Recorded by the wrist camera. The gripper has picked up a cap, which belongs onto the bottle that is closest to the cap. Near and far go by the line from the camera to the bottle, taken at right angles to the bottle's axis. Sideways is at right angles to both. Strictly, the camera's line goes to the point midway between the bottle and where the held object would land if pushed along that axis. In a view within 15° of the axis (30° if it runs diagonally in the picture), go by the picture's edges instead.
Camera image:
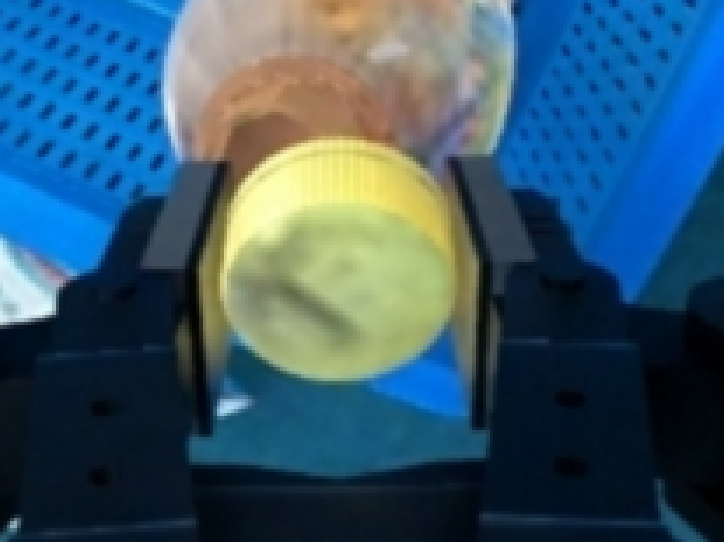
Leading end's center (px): (339, 234)
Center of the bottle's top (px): (277, 183)
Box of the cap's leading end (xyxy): [226, 137, 451, 321]
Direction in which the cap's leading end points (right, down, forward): [-0.01, -0.50, 0.86]
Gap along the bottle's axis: 0.0125 m
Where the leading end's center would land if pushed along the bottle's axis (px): (352, 199)
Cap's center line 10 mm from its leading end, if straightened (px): (327, 267)
